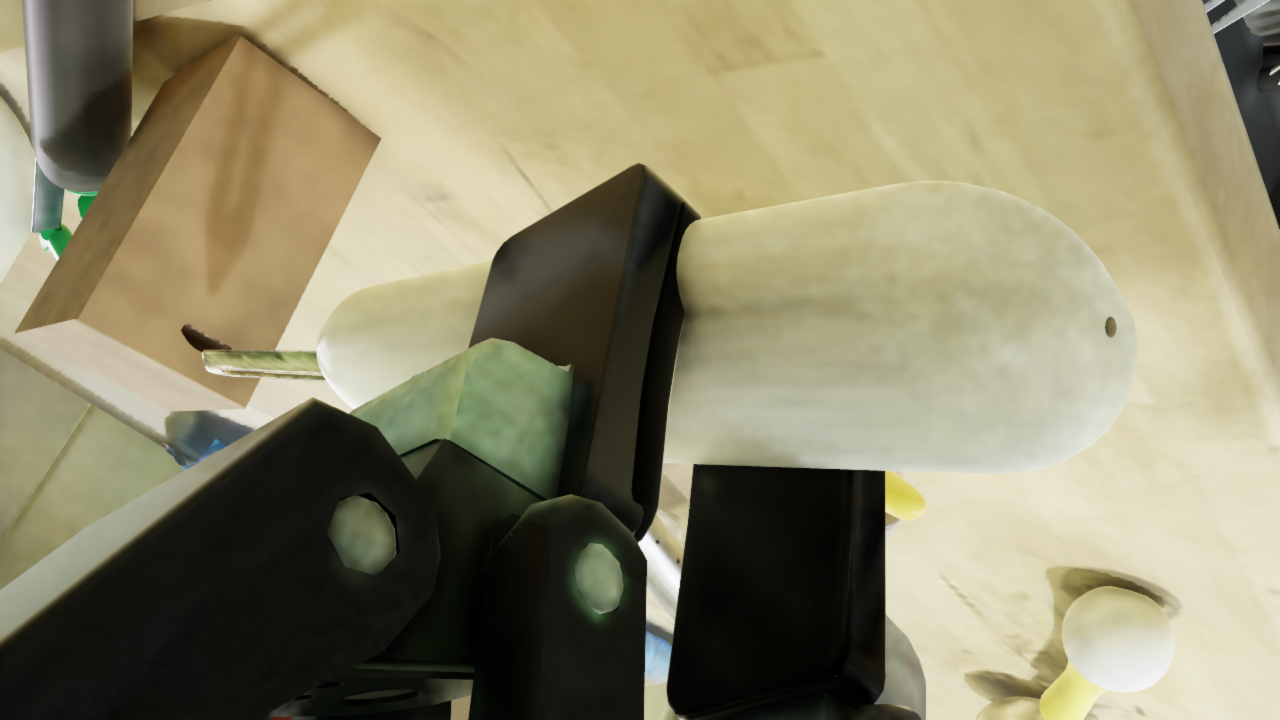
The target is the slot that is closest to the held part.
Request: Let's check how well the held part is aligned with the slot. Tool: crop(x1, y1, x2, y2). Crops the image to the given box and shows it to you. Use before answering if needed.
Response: crop(110, 230, 310, 430)
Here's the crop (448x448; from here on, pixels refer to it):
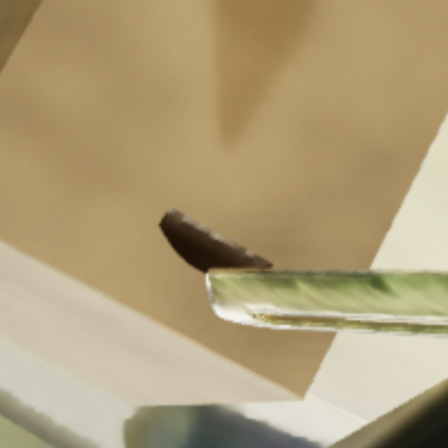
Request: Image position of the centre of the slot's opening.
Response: (212, 253)
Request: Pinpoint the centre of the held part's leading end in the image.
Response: (223, 313)
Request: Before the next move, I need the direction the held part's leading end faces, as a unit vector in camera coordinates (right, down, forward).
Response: [-0.66, 0.03, 0.75]
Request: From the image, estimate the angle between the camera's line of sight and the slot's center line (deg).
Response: 21 degrees
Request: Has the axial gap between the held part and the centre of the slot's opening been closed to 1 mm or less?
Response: no
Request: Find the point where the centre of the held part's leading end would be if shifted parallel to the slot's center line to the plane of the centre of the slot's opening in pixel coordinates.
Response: (187, 317)
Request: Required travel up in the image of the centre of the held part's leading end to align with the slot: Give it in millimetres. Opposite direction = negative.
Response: 5
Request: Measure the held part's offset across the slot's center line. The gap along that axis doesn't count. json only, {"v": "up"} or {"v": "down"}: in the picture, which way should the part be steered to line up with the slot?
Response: {"v": "up"}
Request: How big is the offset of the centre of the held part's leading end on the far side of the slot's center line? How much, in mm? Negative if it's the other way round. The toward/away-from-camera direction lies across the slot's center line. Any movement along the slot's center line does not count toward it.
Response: -3
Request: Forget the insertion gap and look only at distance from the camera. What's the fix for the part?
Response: Move it away from the camera.
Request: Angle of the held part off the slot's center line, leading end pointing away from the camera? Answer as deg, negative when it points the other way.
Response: 0
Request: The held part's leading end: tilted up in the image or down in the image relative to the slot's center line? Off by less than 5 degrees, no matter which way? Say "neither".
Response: neither
